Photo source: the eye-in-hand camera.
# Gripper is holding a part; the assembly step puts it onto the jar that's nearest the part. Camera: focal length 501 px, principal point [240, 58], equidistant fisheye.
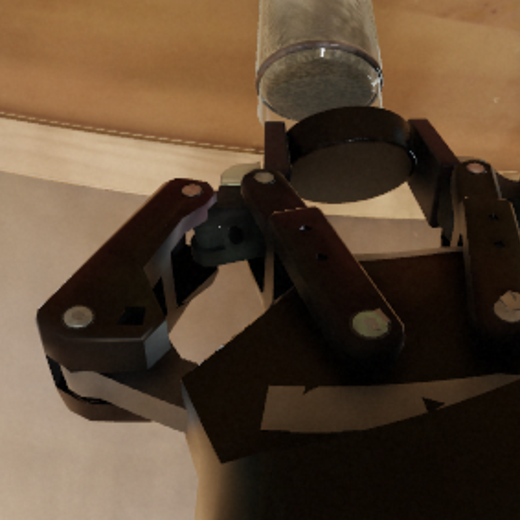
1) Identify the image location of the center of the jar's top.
[320, 115]
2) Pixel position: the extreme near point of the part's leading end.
[345, 105]
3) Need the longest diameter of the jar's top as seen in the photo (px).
125
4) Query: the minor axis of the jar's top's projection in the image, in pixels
70
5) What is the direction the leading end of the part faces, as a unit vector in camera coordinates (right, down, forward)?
[0.00, -0.76, 0.66]
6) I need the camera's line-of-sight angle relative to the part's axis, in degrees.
60
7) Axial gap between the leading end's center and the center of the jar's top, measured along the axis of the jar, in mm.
3 mm
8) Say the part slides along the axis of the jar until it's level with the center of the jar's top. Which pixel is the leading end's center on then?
[345, 134]
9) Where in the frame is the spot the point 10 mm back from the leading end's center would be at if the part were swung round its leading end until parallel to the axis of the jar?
[346, 170]
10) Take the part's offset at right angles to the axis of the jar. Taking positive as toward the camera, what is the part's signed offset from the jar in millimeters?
-13 mm
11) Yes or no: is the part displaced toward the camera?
No
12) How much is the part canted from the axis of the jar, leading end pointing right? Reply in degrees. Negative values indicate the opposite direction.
-4
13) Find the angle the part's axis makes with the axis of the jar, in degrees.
4
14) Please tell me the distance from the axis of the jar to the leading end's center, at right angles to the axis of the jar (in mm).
15
